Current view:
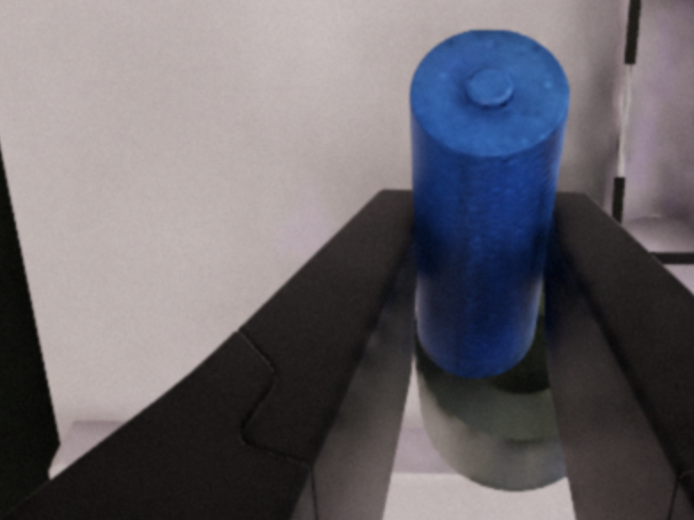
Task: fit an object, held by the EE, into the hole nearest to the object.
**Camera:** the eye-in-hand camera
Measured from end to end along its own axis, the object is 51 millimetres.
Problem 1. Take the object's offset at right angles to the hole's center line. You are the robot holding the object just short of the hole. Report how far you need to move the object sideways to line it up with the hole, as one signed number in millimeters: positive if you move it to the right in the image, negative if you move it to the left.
+6 mm

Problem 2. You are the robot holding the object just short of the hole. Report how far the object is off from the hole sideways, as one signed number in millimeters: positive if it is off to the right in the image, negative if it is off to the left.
-6 mm

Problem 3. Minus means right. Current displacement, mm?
6 mm

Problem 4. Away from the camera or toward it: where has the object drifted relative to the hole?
Toward it

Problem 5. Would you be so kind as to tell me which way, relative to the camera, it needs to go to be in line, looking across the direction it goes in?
Away from the camera

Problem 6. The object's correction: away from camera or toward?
Away from the camera.

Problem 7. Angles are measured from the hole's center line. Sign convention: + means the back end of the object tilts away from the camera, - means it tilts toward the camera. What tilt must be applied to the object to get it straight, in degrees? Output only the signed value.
-6.0

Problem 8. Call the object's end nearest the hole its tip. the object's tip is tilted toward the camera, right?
yes

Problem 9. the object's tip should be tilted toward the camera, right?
no
